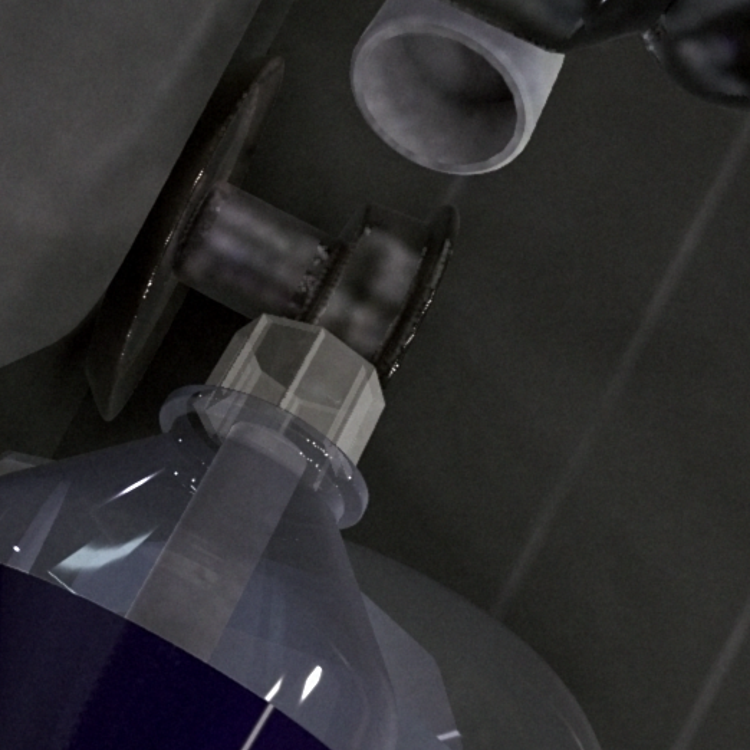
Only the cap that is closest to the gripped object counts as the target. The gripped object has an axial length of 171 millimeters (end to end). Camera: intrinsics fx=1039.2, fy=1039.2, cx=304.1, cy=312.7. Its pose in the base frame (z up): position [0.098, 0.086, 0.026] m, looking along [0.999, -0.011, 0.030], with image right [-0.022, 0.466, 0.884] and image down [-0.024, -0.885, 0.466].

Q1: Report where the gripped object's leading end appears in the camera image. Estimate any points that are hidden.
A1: (310, 368)
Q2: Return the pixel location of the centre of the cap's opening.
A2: (436, 101)
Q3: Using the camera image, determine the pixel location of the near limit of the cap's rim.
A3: (467, 45)
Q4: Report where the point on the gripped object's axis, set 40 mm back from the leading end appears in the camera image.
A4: (128, 703)
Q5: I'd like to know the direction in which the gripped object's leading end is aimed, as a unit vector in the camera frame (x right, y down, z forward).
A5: [0.42, -0.75, 0.51]
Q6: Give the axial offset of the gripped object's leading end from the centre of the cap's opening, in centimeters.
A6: 3.45 cm
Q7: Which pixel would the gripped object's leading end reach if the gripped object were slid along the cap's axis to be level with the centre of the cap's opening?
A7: (424, 161)
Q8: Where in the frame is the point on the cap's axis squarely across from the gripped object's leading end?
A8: (315, 316)
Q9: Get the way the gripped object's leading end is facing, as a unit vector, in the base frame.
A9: [0.52, 0.85, 0.04]
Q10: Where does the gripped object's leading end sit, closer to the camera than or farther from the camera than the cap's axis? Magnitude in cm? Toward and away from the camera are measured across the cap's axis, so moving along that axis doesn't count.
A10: farther, 1.06 cm
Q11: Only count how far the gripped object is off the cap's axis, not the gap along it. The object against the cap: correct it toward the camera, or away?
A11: toward the camera
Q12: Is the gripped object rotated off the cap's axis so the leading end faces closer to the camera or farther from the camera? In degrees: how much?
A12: 0°
